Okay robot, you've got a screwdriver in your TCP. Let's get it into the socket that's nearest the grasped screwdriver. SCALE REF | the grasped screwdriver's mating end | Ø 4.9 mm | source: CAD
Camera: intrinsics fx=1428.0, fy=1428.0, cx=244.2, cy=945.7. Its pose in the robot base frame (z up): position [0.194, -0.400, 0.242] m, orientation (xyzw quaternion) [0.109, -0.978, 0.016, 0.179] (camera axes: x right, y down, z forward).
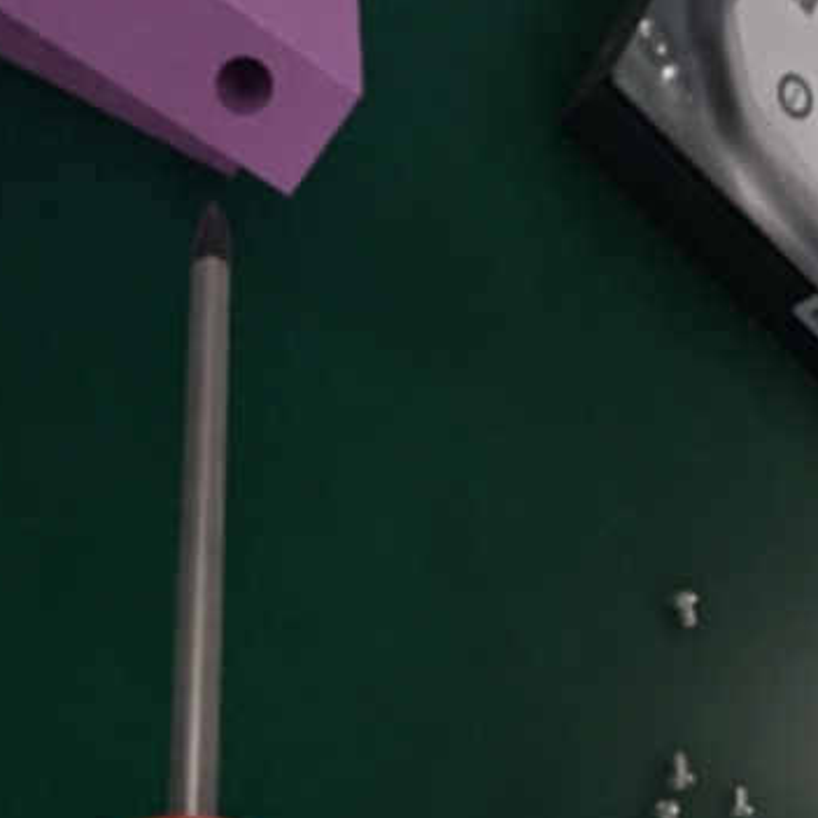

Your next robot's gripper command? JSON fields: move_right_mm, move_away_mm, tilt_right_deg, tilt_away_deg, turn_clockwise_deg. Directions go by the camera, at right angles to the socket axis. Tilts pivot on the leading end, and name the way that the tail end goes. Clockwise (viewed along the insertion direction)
{"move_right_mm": 3.8, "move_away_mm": -0.1, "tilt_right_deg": 0, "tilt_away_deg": -1, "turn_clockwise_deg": 0}
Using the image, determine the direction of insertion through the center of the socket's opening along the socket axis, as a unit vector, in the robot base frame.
[0.00, -0.88, -0.48]
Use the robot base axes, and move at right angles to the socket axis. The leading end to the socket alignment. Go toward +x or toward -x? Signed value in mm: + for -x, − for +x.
3.4
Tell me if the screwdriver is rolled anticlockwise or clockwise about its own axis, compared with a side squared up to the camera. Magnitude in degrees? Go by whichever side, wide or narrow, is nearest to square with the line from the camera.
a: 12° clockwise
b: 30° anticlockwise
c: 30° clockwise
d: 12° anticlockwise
c
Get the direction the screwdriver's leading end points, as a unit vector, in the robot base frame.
[0.00, -0.89, -0.47]
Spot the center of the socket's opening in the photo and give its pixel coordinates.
(244, 86)
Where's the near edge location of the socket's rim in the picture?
(245, 55)
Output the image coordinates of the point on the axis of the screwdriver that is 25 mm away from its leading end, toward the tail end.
(207, 329)
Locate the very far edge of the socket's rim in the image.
(243, 115)
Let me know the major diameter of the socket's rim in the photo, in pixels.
60
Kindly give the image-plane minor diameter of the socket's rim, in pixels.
58
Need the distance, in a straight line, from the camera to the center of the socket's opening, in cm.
23.7 cm
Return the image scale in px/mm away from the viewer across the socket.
7.2
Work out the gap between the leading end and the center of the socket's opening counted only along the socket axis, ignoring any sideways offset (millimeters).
28.6
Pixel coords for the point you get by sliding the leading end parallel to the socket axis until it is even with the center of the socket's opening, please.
(217, 85)
